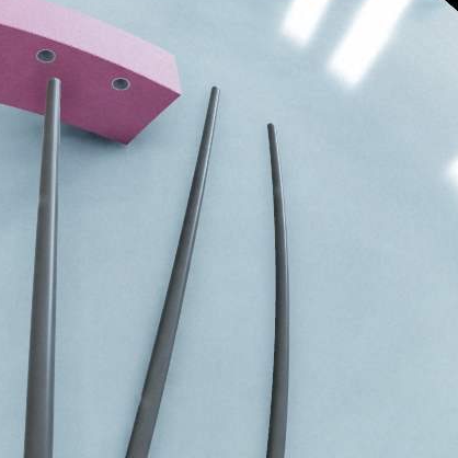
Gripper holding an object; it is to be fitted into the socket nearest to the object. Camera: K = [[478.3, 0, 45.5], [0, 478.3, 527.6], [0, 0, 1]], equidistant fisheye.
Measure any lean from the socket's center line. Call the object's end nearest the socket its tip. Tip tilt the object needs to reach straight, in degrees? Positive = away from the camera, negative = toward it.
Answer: -4°
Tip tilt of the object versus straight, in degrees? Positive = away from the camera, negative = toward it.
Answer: +4°
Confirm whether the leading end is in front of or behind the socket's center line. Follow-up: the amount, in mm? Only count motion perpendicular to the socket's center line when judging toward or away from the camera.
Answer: 3 mm behind
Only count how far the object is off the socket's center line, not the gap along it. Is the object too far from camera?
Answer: Yes
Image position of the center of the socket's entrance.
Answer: (45, 56)
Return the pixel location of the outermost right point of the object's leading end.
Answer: (60, 81)
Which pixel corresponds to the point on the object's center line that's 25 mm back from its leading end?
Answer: (51, 123)
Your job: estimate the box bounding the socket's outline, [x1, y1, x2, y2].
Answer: [37, 50, 54, 61]
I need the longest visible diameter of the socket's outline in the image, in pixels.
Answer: 17
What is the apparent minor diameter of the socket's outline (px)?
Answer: 11
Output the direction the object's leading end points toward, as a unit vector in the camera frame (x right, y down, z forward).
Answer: [0.03, -1.00, 0.03]
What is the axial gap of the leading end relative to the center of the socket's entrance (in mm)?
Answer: 12
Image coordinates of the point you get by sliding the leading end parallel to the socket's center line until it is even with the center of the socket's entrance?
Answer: (54, 62)
